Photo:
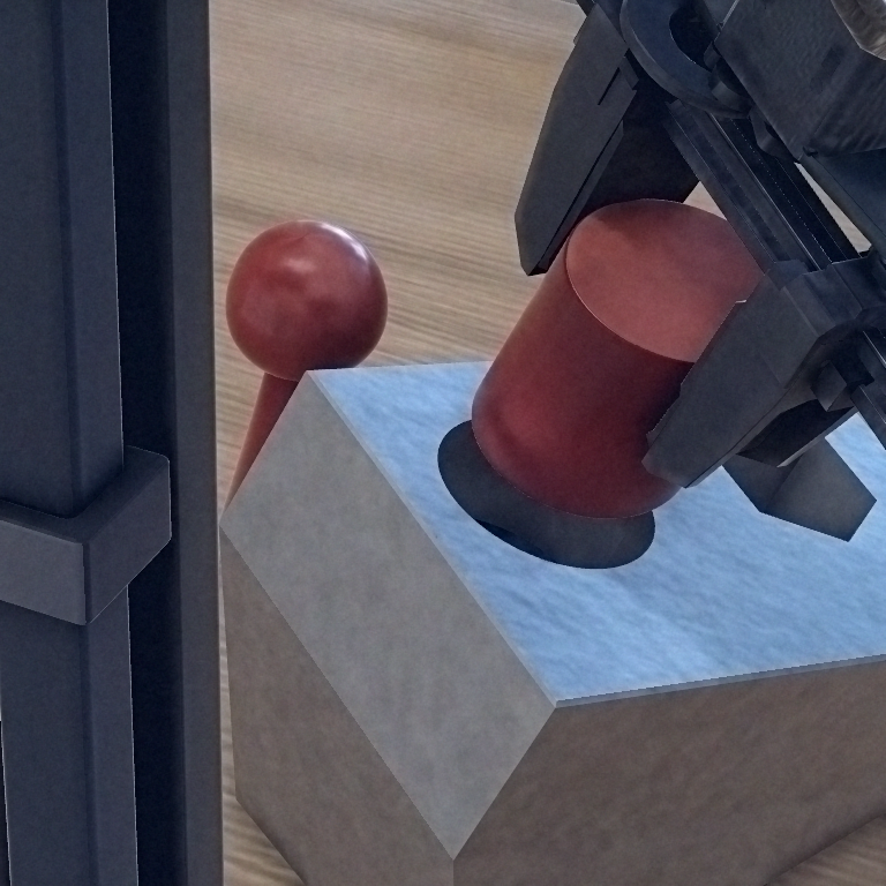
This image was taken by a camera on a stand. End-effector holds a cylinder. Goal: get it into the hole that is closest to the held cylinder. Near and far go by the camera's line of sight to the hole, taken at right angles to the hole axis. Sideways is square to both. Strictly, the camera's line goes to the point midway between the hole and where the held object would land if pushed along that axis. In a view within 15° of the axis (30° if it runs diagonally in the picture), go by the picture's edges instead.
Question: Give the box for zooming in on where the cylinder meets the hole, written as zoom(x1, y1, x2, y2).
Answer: zoom(270, 140, 800, 670)
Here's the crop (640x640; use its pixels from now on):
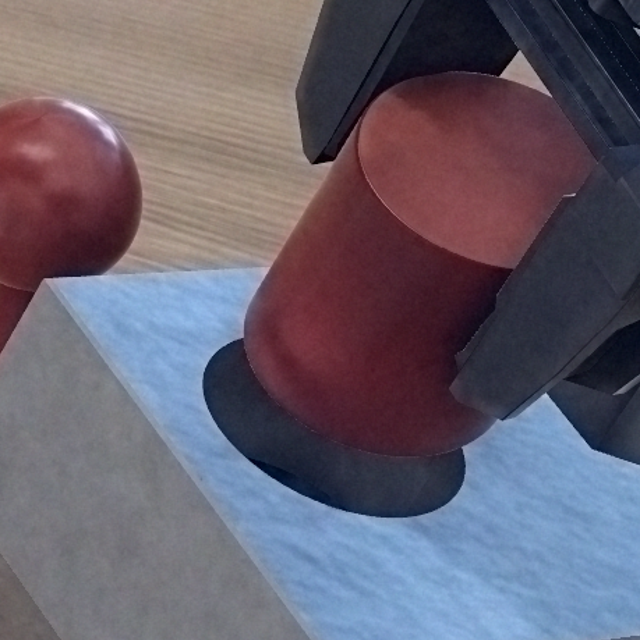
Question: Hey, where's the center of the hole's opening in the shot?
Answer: (335, 424)
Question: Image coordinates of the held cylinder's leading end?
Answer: (376, 358)
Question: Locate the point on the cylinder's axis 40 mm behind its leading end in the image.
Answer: (492, 167)
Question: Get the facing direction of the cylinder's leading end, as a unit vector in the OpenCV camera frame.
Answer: [-0.36, 0.63, 0.69]
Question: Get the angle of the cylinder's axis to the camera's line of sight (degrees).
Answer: 48°
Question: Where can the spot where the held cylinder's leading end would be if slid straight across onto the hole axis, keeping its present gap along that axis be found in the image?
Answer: (363, 380)
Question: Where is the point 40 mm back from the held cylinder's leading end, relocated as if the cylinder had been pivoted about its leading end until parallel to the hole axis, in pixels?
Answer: (513, 142)
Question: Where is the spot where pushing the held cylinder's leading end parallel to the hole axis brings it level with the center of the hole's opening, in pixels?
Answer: (348, 401)
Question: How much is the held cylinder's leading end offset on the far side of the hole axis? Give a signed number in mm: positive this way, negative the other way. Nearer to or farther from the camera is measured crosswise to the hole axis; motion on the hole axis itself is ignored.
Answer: 7.0
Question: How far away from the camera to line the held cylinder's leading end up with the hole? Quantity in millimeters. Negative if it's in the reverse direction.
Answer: -7.0
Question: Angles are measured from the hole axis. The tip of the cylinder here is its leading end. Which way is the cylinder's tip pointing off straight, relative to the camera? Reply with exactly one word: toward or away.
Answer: away
